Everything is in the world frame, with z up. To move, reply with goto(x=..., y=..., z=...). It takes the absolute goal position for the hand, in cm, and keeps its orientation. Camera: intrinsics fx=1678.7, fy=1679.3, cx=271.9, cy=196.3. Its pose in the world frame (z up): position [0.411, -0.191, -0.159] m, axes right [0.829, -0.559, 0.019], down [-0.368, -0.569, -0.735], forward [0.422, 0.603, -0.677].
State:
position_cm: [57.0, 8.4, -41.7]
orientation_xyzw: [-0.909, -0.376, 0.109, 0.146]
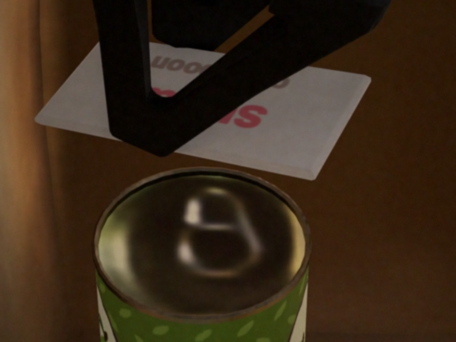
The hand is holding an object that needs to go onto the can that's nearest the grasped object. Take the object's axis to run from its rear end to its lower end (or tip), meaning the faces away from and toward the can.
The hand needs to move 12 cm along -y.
goto(x=57.0, y=-3.6, z=-41.7)
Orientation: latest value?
[-0.909, -0.376, 0.109, 0.146]
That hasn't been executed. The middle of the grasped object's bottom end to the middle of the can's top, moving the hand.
goto(x=57.0, y=8.4, z=-46.1)
